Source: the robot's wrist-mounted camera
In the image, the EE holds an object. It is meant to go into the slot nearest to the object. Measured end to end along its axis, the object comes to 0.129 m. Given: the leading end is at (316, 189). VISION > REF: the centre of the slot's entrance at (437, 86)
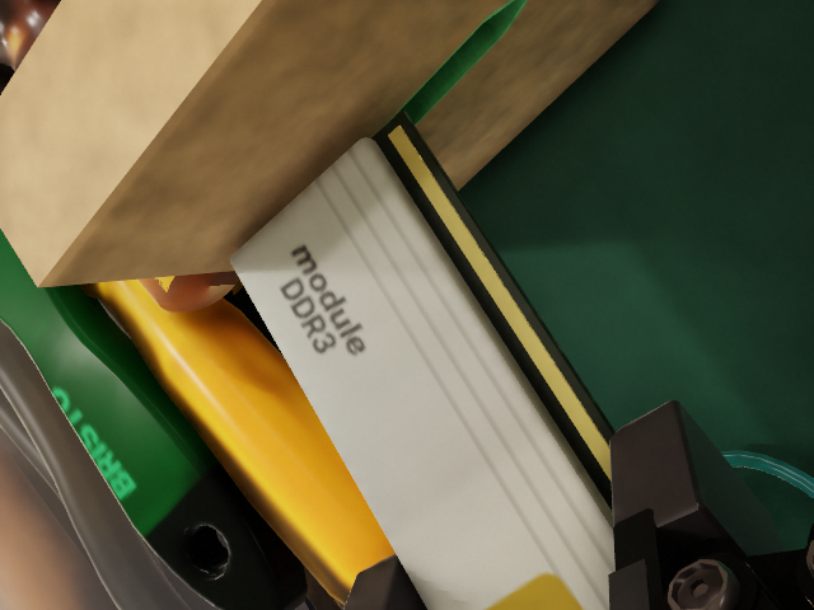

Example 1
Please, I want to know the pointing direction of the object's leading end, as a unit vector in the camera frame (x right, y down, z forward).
[-0.51, -0.84, 0.19]
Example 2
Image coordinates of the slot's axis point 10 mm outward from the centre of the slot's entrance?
(483, 143)
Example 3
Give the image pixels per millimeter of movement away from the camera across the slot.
3.1
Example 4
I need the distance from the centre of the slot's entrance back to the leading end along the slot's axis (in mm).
2.4 mm
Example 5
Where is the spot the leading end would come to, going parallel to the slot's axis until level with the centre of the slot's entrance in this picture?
(305, 174)
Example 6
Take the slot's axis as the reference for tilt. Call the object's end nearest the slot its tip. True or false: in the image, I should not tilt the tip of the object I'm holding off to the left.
False
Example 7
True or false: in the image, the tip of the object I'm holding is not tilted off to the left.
True
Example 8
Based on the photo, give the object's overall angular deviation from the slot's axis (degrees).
5 degrees
